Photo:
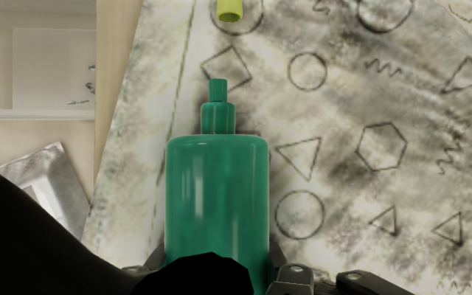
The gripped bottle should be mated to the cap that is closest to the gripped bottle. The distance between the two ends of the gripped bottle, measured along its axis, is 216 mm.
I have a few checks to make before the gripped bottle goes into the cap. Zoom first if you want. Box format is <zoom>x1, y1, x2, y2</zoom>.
<zoom>160, 0, 330, 170</zoom>
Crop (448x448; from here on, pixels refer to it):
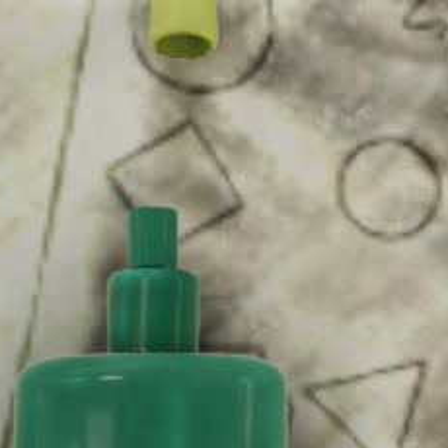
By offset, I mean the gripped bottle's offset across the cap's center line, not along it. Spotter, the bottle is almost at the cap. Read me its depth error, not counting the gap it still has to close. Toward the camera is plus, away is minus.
-1.6 mm
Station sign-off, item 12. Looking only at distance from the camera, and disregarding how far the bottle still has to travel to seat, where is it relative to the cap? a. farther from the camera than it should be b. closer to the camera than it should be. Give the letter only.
a
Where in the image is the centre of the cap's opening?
(183, 46)
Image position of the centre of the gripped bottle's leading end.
(153, 212)
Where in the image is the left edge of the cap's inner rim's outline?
(155, 45)
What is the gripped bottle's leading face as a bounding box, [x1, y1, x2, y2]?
[128, 206, 178, 218]
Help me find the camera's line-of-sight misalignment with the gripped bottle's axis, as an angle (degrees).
76 deg
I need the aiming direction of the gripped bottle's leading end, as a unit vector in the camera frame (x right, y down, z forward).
[0.00, -1.00, 0.02]
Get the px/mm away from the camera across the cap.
2.6
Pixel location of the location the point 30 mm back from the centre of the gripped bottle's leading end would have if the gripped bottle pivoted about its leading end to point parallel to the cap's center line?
(152, 384)
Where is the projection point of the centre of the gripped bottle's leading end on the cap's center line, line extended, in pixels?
(182, 210)
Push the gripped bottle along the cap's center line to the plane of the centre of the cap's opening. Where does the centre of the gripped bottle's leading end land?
(154, 49)
